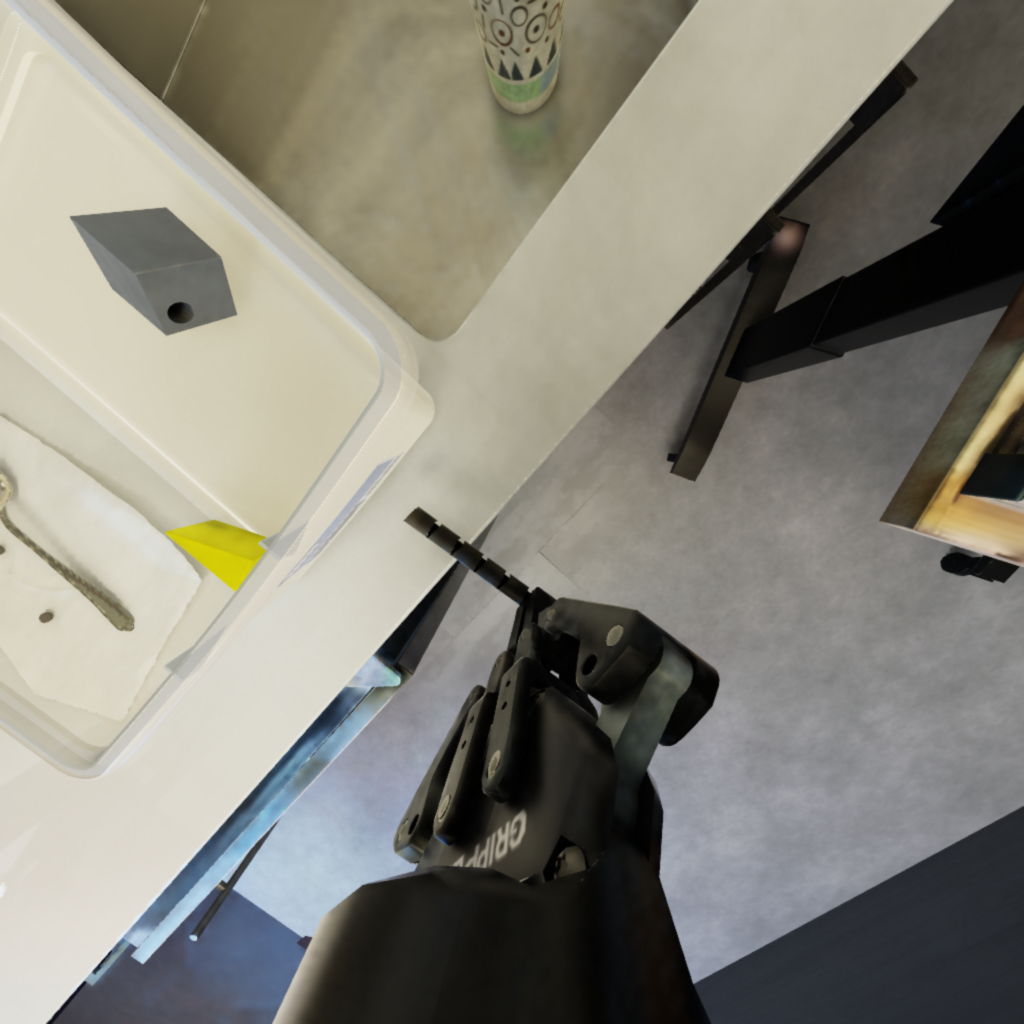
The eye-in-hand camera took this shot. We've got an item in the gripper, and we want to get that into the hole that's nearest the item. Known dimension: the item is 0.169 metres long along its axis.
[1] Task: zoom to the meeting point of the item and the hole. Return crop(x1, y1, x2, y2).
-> crop(130, 250, 530, 650)
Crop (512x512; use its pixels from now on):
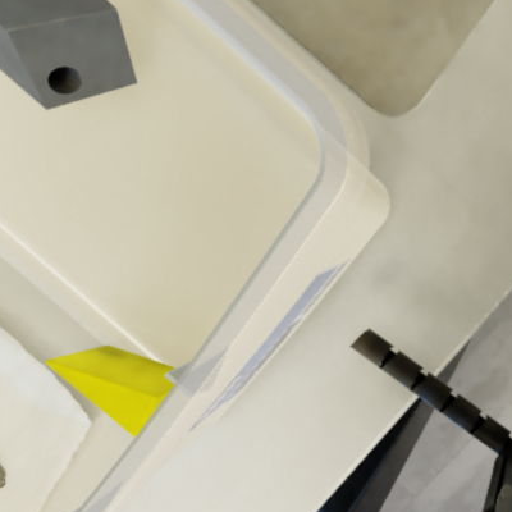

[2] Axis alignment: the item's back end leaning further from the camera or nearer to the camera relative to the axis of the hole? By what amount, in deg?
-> Nearer, 1°

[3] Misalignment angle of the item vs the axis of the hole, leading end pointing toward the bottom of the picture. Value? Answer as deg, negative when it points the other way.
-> 5

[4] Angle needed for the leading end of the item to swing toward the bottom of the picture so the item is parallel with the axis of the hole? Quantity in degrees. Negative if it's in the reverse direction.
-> -5

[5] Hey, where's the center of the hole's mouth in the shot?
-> [65, 80]

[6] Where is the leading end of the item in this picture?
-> [358, 336]

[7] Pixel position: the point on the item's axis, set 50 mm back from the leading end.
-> [455, 406]

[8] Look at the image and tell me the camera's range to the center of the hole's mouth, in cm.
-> 25.1 cm

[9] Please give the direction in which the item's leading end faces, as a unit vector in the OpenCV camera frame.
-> [-0.80, -0.60, -0.07]

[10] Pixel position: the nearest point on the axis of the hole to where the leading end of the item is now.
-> [357, 336]

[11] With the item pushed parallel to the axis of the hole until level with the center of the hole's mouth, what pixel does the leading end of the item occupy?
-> [65, 79]

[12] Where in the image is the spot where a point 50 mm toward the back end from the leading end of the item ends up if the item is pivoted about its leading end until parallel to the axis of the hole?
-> [448, 415]
